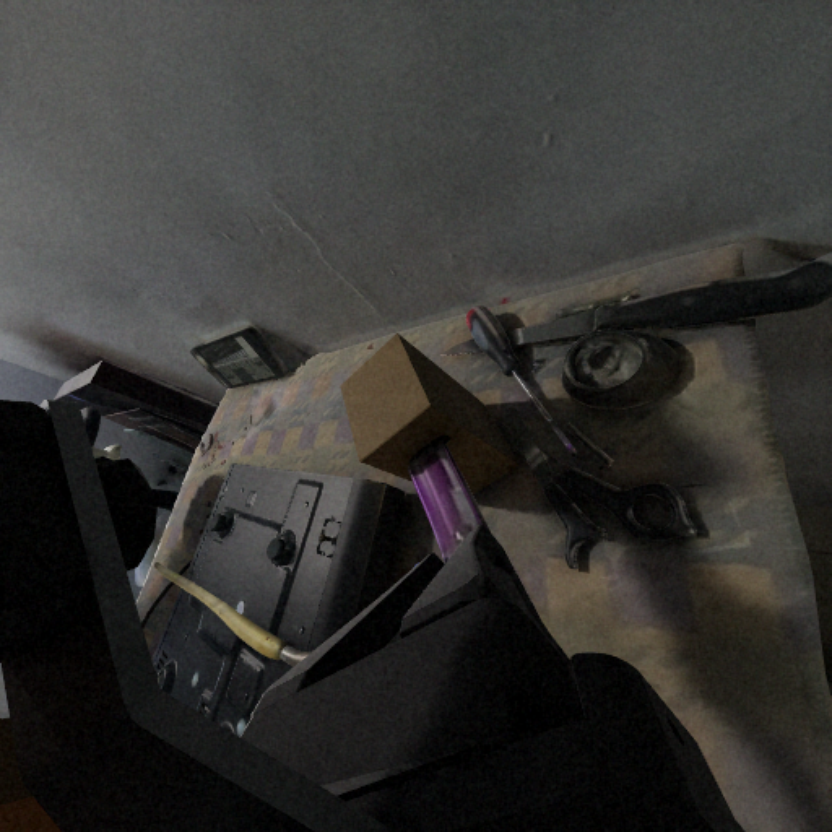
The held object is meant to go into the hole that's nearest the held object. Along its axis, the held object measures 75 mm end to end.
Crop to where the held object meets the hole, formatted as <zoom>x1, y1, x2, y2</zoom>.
<zoom>370, 360, 540, 530</zoom>
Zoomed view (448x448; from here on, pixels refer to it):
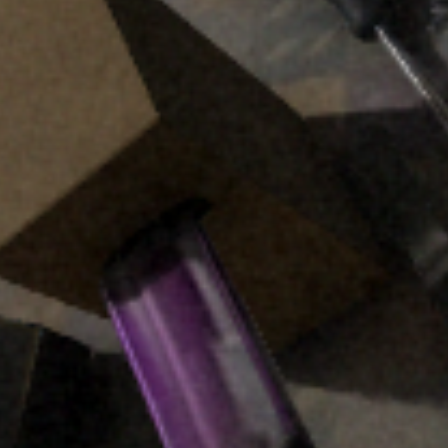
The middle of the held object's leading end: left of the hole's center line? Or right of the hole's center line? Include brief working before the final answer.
Leading end at (146, 252), hole at (154, 237)
Gap along the axis ≈ 3.6 mm
Pushed straight in, it lands at (140, 236)
Its miss has a component of 13.1 px left
Scale that way ≈ 5.46 px/mm
Offset = 13.1 / 5.46 = 2.4 mm
=> left
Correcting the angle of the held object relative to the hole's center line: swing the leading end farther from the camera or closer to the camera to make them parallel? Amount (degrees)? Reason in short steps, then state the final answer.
Leading end at (146, 252)
30 mm back along its center line: (211, 403)
If it were straight, that would be at (205, 399)
The difference has a component of 6.8 px farther from the camera
At about 2.53 px/mm, that's 6.8 / 2.53 = 2.7 mm
Its rear end leans asin(2.7 / 30) = 5° that way, so its leading end points closer to the camera
=> farther, 5°
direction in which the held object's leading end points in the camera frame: [-0.34, -0.76, 0.56]
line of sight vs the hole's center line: 57°
